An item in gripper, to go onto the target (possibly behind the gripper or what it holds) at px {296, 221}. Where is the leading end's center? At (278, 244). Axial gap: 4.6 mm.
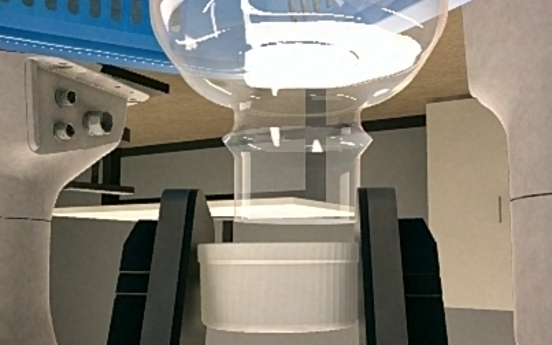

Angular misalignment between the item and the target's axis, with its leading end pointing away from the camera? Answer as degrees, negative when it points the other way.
1
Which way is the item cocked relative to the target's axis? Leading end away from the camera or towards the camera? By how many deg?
Away, 1°
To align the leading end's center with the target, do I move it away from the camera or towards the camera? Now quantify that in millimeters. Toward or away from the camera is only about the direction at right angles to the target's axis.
Unclear from this view: probably between 6.0 mm towards and 16.0 mm away. A closer look or another angle would help.
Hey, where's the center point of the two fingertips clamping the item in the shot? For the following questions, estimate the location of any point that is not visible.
(280, 236)
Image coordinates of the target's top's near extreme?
(297, 217)
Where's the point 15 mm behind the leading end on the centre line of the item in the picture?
(279, 324)
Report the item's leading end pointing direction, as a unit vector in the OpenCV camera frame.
[-0.01, -0.99, 0.12]
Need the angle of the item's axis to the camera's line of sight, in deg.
89°
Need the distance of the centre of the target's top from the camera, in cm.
12.8 cm
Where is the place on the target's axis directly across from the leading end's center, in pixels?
(296, 244)
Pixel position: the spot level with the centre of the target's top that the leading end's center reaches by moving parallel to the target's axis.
(278, 219)
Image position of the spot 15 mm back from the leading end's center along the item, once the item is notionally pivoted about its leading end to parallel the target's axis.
(278, 324)
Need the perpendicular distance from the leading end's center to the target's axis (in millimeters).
6.5 mm
